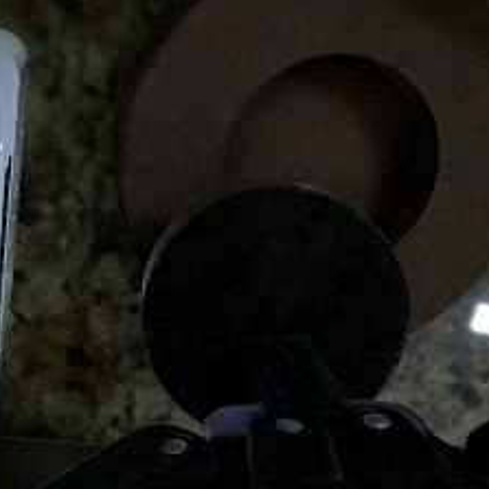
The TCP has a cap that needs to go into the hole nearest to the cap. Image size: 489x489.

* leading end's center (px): (260, 297)
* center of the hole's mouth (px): (329, 169)
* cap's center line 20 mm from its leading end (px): (273, 319)
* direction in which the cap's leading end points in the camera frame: [0.08, -0.23, 0.97]
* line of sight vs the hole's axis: 21.6°
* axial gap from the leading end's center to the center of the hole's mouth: 24.7 mm
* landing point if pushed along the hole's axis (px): (237, 265)

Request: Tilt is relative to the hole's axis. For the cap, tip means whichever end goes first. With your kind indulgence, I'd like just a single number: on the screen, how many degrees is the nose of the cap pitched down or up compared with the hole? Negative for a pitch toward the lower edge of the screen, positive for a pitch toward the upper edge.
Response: -6.4°

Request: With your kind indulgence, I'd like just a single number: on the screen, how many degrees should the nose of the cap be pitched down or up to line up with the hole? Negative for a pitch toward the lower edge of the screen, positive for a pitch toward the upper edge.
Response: +6.4°

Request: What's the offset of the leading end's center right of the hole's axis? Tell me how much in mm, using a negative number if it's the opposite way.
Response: -21.5

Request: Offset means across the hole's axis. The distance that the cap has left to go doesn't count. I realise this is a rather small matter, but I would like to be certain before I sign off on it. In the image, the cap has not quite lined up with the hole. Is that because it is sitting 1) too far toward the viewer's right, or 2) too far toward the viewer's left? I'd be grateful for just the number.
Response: 2

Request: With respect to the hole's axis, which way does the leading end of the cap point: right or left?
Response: right

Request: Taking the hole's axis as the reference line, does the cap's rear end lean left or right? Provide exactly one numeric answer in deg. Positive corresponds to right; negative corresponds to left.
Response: -6.4

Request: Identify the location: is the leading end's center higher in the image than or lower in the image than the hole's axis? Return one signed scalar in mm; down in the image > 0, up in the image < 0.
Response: 25.0

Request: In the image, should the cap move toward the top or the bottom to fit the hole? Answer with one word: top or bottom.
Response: top
